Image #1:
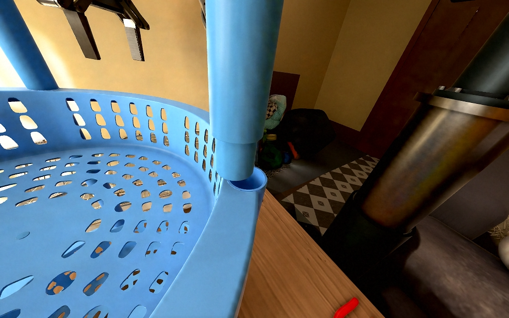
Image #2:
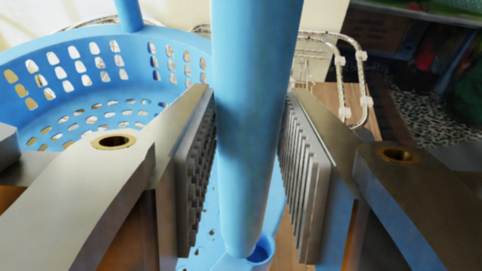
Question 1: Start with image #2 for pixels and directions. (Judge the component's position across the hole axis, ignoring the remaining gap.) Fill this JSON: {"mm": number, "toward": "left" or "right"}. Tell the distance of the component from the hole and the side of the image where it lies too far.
{"mm": 9.1, "toward": "left"}
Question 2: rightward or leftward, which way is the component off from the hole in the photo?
leftward
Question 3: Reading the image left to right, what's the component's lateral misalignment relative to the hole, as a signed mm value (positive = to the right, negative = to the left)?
-9.1 mm
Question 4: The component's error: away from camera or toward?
Toward the camera.
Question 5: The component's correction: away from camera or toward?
Away from the camera.
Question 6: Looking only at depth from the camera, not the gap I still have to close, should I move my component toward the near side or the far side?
Toward the far side.
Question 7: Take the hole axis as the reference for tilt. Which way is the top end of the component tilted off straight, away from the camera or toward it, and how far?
Away from the camera, 3 degrees
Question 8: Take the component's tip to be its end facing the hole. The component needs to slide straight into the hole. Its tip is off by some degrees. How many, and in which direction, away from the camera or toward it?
3 degrees, toward the camera.
